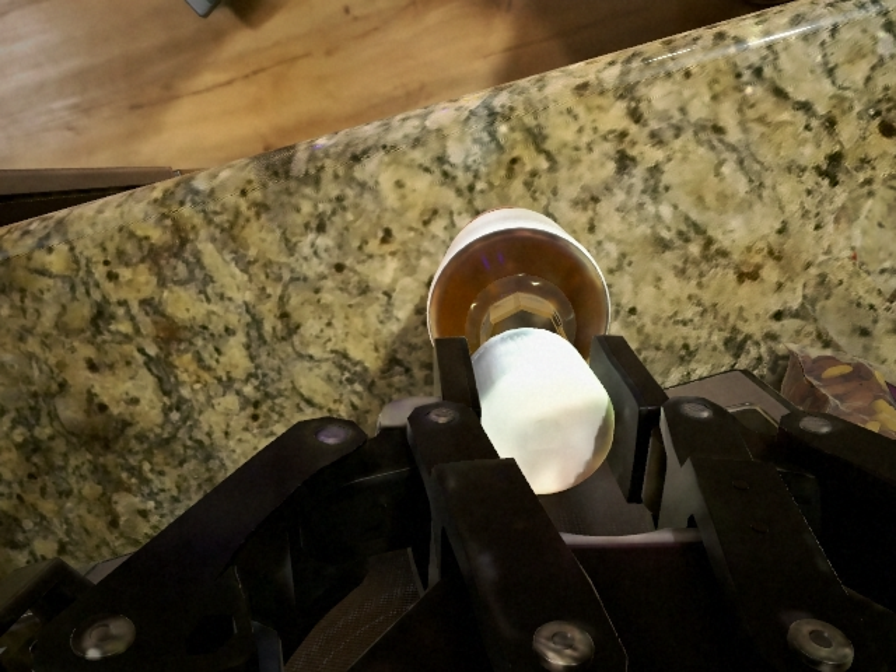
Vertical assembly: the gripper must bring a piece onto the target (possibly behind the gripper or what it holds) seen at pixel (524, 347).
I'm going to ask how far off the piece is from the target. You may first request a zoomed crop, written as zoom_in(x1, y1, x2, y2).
zoom_in(420, 230, 680, 490)
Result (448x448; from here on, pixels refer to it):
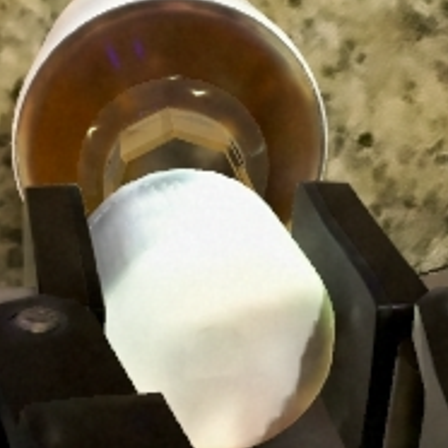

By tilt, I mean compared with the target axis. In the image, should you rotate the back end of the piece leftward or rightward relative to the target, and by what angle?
Leftward, 6.0°

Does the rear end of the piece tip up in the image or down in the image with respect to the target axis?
down

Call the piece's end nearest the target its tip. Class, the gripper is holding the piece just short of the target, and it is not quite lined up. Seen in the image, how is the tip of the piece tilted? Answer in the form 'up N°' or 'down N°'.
up 6.7°

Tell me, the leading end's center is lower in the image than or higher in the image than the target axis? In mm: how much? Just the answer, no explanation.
0.4 mm lower
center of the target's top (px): (180, 203)
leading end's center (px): (180, 274)
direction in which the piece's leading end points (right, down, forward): [-0.06, -0.34, 0.94]

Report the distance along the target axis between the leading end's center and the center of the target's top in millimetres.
Unclear from nearly end-on: probably 20 to 42 mm. A look from the side would help.
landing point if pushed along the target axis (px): (167, 206)
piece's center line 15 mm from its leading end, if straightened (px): (186, 310)
